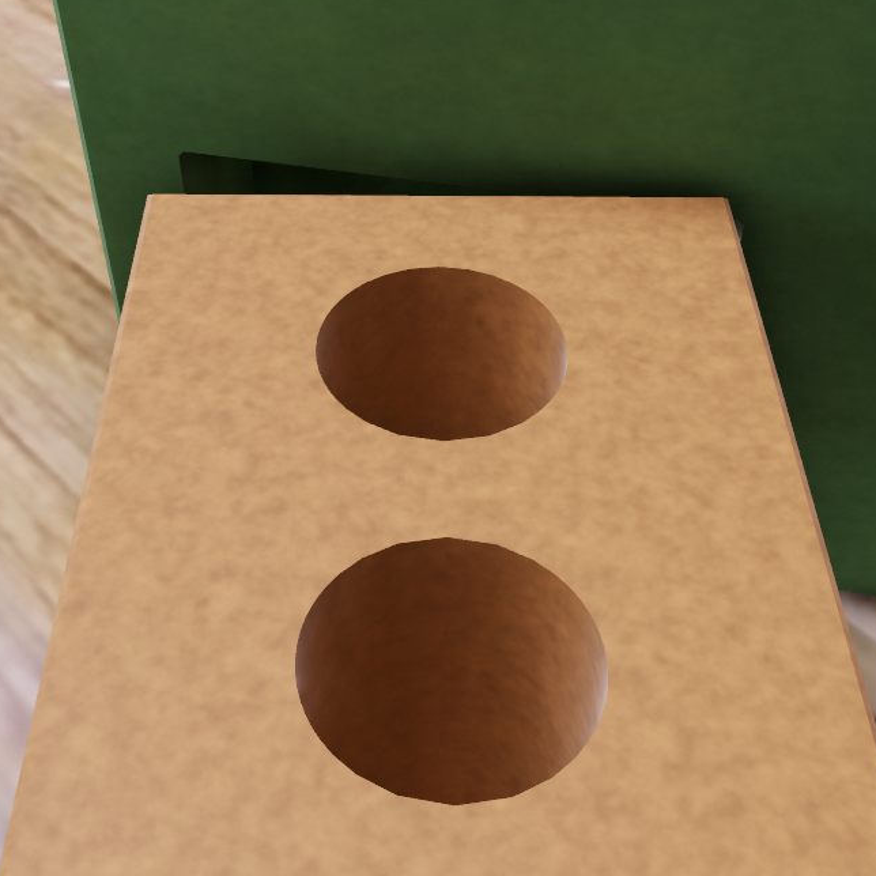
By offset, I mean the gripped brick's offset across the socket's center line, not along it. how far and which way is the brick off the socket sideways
1.2 mm left
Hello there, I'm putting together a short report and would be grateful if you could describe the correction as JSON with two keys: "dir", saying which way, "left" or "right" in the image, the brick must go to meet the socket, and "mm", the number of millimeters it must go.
{"dir": "right", "mm": 1.2}
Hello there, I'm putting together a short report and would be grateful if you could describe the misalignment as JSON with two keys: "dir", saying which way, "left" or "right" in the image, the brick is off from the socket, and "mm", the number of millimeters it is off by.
{"dir": "left", "mm": 1.2}
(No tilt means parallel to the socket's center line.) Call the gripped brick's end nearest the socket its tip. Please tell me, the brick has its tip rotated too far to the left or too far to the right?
Too far to the left.
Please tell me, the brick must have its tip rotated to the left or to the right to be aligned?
To the right.
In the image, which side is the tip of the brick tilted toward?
Left
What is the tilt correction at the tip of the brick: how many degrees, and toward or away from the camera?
8° toward the camera
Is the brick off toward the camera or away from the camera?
toward the camera
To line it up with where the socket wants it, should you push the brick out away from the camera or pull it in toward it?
Push out
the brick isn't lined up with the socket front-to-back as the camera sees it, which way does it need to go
back, away from the camera
